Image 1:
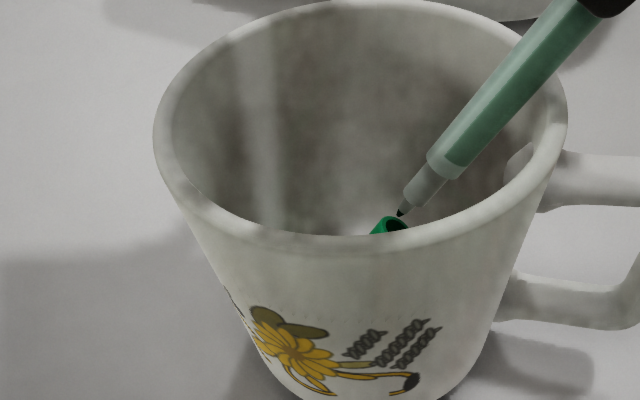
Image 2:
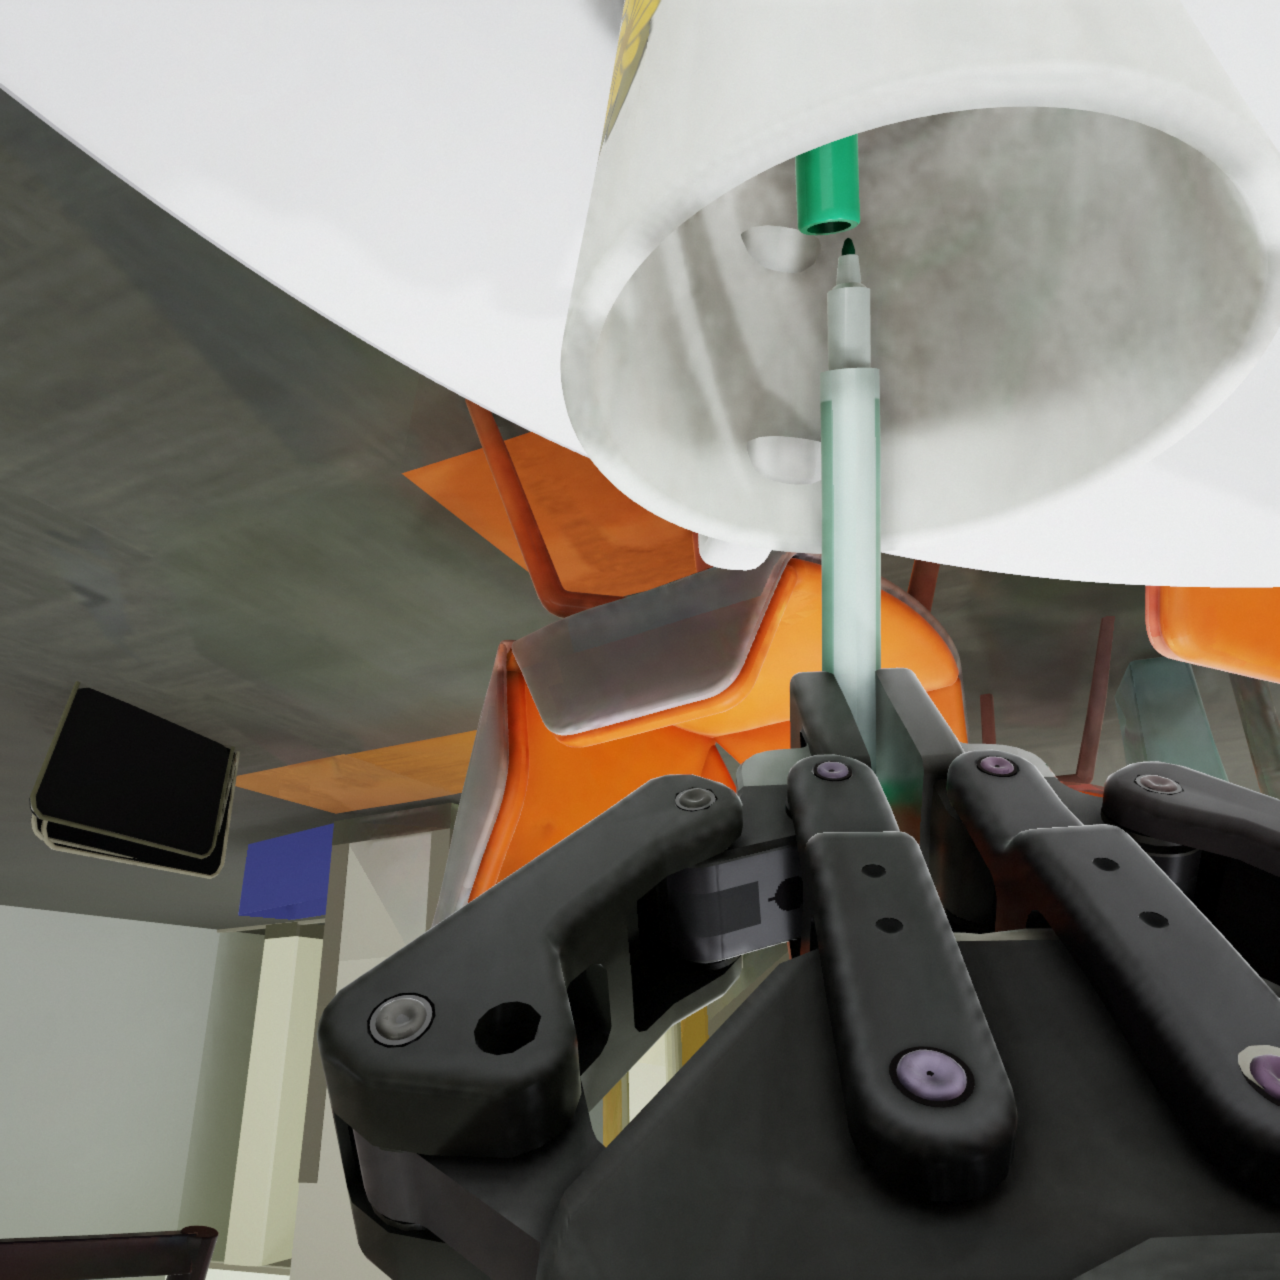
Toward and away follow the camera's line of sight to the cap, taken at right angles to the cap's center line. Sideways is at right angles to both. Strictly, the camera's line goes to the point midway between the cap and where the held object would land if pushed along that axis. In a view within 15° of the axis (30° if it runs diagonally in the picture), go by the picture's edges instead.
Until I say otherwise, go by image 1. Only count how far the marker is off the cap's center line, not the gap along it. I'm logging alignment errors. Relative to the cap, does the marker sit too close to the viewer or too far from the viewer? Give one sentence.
It sits too far from the viewer.

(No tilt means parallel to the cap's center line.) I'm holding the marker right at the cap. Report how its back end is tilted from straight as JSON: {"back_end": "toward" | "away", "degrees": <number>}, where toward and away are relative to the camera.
{"back_end": "toward", "degrees": 2}

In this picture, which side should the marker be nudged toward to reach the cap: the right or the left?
It should be nudged toward the right.

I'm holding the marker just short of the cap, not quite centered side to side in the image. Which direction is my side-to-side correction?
Rightward.

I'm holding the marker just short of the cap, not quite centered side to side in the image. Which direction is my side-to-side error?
Leftward.
